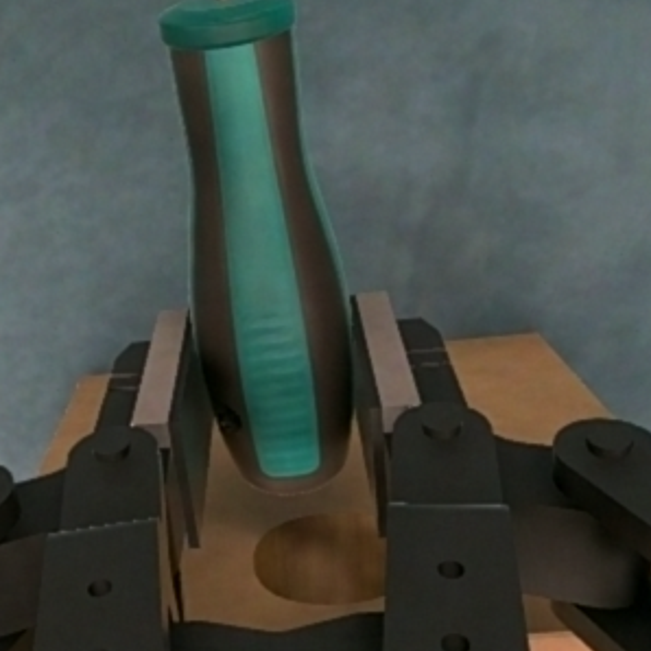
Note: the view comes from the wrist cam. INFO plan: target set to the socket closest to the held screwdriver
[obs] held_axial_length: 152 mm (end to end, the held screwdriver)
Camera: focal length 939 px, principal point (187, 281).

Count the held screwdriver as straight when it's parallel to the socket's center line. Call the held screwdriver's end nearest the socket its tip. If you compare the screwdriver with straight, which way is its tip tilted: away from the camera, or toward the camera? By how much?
Away from the camera, 11 degrees
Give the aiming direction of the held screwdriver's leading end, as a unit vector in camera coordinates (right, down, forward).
[0.17, 0.88, 0.45]
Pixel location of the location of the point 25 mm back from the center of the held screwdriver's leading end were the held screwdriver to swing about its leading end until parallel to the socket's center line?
(279, 335)
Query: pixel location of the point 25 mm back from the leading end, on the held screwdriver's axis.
(275, 348)
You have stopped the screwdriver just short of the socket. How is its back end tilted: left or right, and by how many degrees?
Left, 2°
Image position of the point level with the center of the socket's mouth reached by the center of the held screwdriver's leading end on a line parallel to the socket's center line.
(302, 559)
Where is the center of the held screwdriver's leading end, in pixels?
(293, 469)
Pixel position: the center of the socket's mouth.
(333, 555)
